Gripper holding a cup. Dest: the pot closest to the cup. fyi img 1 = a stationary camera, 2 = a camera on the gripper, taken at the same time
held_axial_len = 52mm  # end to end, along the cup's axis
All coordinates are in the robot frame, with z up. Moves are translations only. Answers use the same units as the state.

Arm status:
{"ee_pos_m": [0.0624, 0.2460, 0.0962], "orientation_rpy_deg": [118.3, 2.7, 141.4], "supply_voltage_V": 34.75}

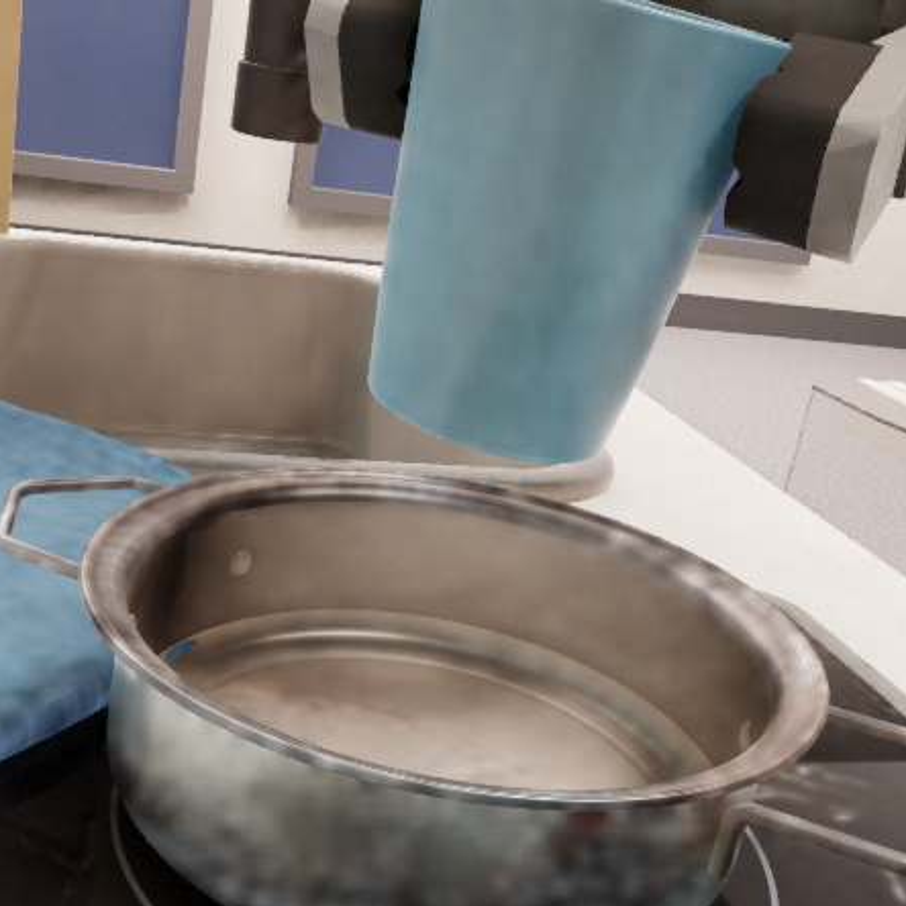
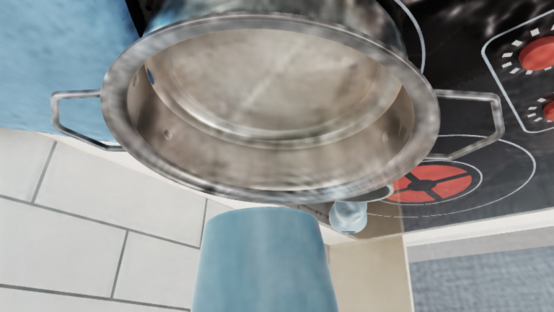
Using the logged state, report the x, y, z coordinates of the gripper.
[0.0624, 0.2460, 0.0962]

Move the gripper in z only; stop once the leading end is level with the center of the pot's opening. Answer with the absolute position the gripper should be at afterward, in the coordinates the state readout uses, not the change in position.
[0.0624, 0.2460, 0.0695]

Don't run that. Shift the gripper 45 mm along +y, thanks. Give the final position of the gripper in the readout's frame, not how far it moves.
[0.0624, 0.2910, 0.0962]
